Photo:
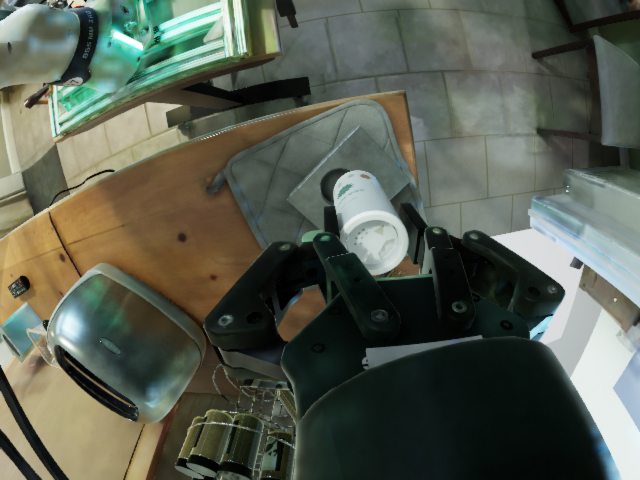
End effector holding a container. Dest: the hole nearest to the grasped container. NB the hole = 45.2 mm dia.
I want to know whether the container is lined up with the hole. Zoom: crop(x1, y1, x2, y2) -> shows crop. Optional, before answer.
crop(230, 80, 420, 270)
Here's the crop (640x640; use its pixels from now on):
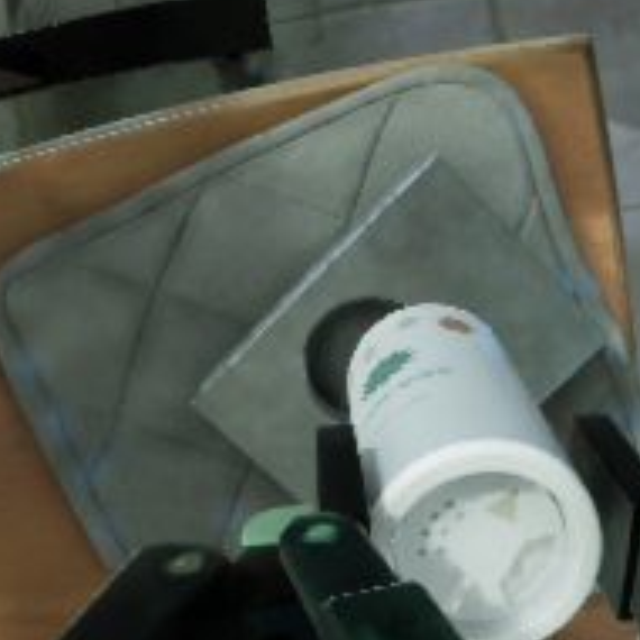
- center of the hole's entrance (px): [370, 365]
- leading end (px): [429, 382]
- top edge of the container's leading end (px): [432, 303]
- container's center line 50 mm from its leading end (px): [454, 464]
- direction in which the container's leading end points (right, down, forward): [0.02, -0.49, 0.87]
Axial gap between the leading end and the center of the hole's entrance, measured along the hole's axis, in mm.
Hard to tell from nearly end-on: roughly 61 to 93 mm. A side view would settle it.
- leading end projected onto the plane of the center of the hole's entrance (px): [408, 327]
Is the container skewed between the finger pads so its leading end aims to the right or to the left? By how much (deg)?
right, 1°
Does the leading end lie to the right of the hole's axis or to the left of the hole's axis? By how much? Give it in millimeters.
right, 12 mm
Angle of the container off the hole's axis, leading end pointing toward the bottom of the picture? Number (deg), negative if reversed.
-5
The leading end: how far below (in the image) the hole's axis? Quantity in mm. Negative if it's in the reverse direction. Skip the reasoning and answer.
-13
